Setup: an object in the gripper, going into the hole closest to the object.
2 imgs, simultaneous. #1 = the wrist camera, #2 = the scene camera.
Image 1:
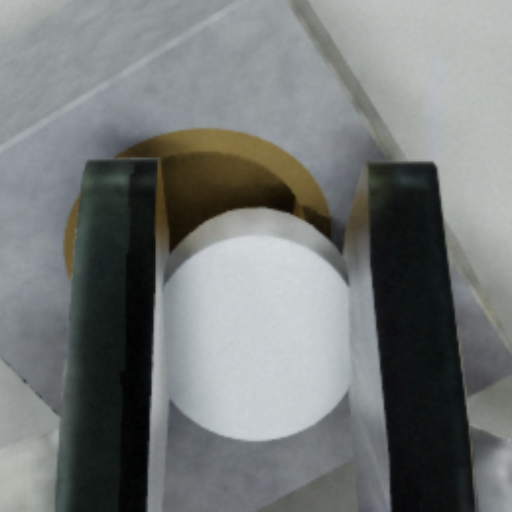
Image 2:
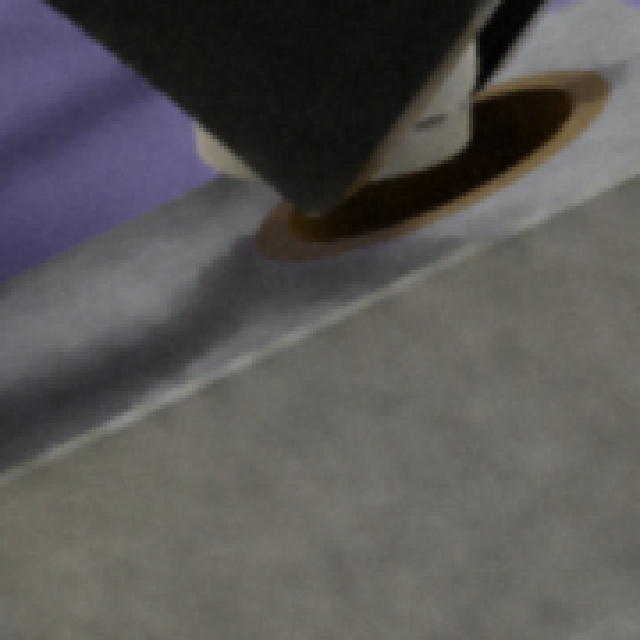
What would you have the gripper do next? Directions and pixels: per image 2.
Swing the object's rear end 21.3 degrees left and 3.8 degrees farther from the camera, pivoting on its leading end. Shift the object 6.0 mm right and 3.2 mm farther from the camera. Then push it straight in.
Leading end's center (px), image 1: (255, 298)
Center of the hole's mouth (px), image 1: (199, 246)
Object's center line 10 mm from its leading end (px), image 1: (256, 328)
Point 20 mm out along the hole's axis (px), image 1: (217, 365)
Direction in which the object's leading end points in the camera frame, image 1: [-0.01, -0.13, 0.99]
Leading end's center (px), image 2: (333, 142)
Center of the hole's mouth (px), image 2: (428, 162)
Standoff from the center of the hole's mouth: 5.5 mm
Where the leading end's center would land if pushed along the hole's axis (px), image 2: (363, 205)
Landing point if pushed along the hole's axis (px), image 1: (249, 269)
